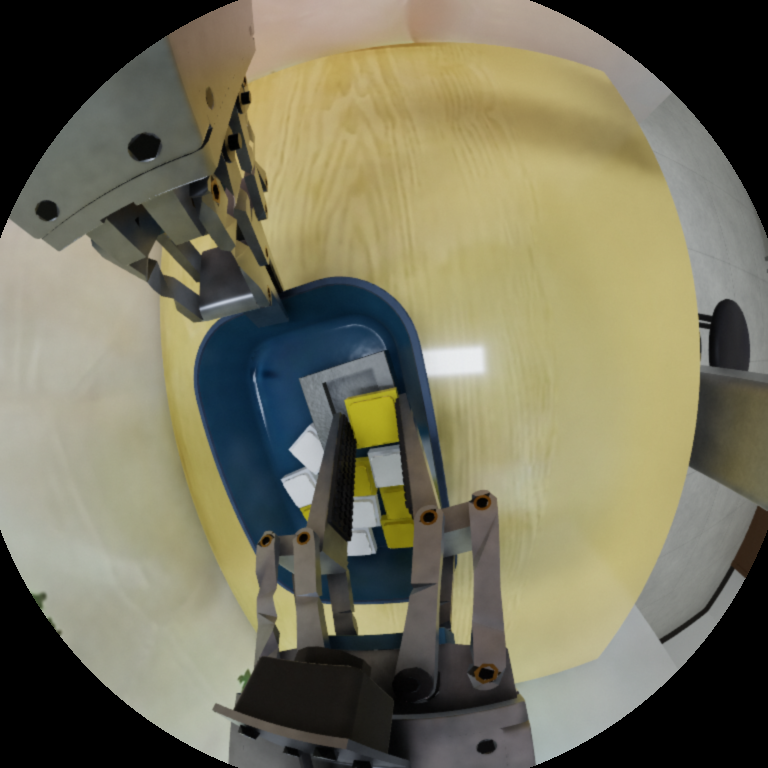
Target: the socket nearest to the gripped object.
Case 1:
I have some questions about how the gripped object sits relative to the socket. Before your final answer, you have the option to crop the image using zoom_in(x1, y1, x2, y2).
zoom_in(300, 290, 500, 490)
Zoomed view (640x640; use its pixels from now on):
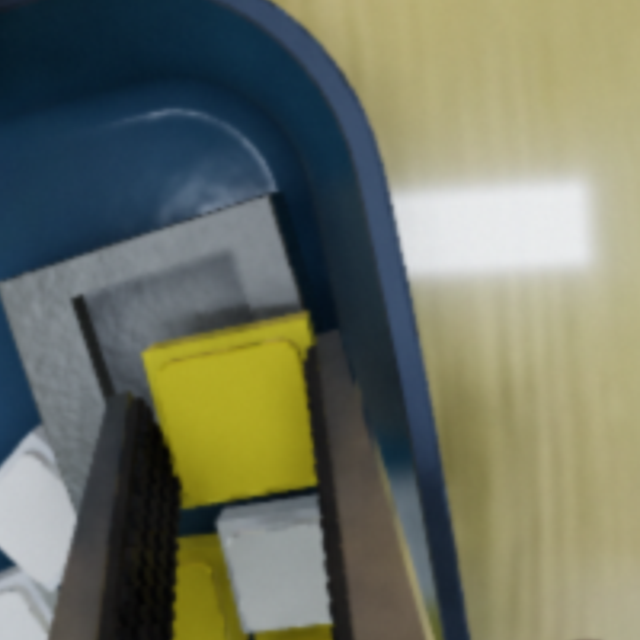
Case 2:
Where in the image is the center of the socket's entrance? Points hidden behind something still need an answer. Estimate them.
(174, 356)
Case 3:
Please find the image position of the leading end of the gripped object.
(247, 404)
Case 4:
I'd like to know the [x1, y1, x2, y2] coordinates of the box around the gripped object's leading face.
[152, 310, 343, 492]
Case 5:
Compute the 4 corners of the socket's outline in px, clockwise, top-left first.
(70, 298), (230, 247), (282, 414), (123, 457)
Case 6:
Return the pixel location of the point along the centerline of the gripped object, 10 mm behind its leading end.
(241, 418)
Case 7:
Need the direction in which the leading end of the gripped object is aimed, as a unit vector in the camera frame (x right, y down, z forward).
[0.10, -0.14, 0.99]
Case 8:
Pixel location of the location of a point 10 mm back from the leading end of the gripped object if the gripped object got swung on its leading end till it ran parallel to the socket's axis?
(240, 417)
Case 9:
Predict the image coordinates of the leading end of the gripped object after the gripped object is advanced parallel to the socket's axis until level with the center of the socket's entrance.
(256, 388)
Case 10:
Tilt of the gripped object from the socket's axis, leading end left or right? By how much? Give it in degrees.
Left, 1°
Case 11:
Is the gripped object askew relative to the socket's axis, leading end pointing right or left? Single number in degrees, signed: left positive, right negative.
1
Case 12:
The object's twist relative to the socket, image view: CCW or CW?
CW
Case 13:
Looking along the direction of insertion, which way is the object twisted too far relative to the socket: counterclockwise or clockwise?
clockwise
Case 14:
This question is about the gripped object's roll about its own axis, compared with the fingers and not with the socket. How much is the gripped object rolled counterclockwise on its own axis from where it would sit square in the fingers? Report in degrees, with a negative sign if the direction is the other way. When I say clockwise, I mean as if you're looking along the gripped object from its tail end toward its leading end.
-5
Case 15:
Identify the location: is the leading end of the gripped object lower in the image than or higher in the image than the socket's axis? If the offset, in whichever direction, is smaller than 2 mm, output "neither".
Lower
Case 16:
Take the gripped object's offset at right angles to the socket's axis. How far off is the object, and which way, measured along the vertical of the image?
6.5 mm toward the bottom
